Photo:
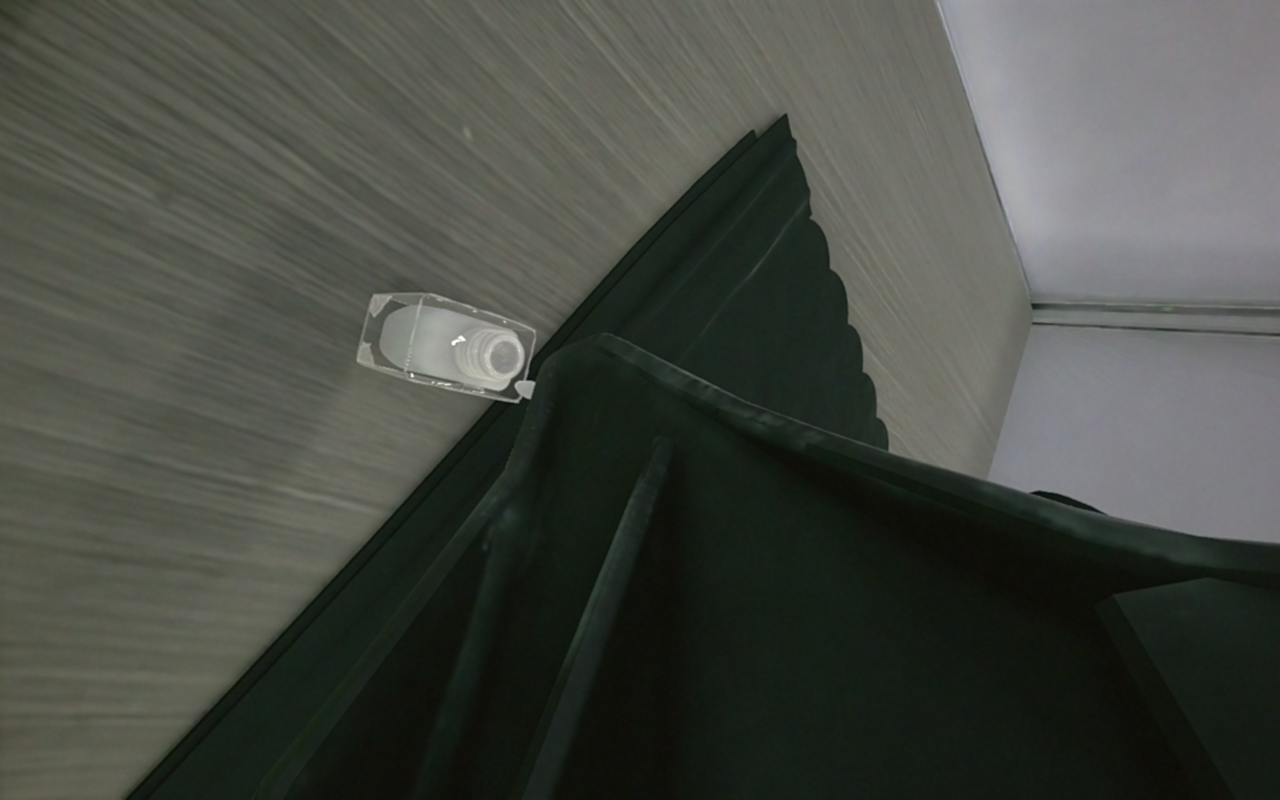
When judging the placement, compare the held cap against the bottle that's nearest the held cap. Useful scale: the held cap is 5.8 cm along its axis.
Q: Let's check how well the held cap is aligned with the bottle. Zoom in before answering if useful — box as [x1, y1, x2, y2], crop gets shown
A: [460, 310, 610, 460]
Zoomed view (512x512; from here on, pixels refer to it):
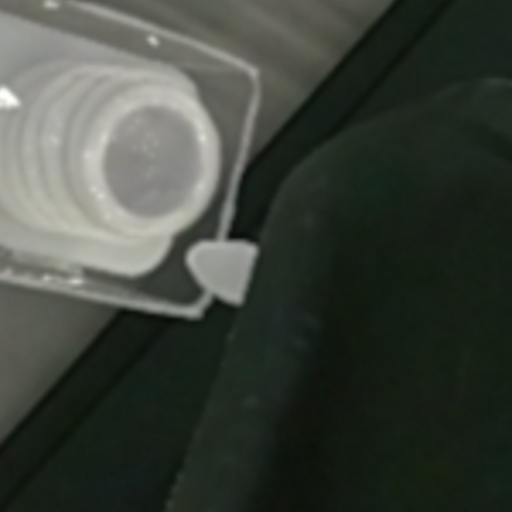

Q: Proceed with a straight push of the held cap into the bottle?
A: No. Swing the held cap's rear end 6° toward the top of the picture and 2° away from the viewer, pivoting on its leading end. Move the held cap 5.6 mm toward the top of the picture and 4.6 mm toward the viewer. Then slide it straight in.
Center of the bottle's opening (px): (155,161)
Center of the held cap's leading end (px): (203,257)
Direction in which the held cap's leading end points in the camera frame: [-0.65, -0.23, 0.72]

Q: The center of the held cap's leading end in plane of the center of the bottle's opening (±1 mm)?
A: Yes
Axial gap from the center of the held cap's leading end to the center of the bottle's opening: 0.6 mm
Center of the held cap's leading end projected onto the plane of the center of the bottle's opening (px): (198,256)
